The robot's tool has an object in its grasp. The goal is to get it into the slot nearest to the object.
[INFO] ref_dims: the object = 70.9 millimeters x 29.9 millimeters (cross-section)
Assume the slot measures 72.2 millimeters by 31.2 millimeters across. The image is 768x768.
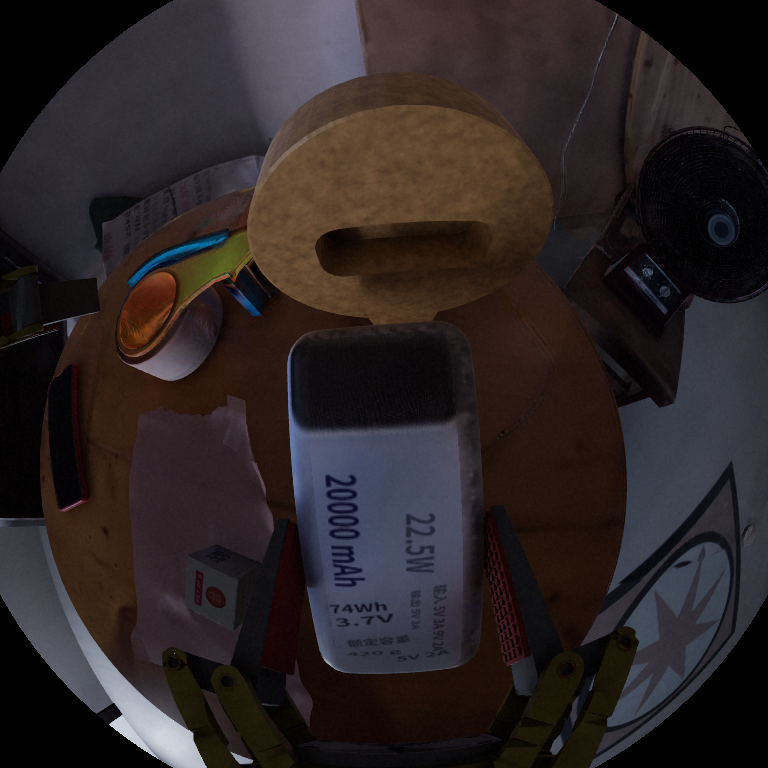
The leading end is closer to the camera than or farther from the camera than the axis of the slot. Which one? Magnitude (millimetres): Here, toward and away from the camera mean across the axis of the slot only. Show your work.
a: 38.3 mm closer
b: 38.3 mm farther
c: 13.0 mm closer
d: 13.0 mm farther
Leading end at (377, 330), slot at (405, 248)
Gap along the axis ≈ 29.7 mm
Pushed straight in, it lands at (372, 271)
Its miss has a component of 18.5 px farther from the camera
Scale that way ≈ 1.42 px/mm
Offset = 18.5 / 1.42 = 13.0 mm
=> d
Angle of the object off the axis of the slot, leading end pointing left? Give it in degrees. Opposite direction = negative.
-2
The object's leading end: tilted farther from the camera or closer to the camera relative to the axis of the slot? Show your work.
If it were straight, the object would be seen about 65° from end-on
It's seen about 72° from end-on
Its back end leans 72 - 65 = 7° farther from the camera, so its leading end points closer to the camera
=> closer
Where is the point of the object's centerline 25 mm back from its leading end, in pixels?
(381, 392)
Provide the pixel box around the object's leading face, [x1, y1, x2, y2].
[305, 317, 448, 342]
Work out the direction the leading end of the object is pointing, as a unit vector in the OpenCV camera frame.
[-0.07, -0.99, 0.14]
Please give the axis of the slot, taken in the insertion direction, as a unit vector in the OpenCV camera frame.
[-0.09, -0.96, 0.26]
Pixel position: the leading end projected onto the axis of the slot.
(415, 311)
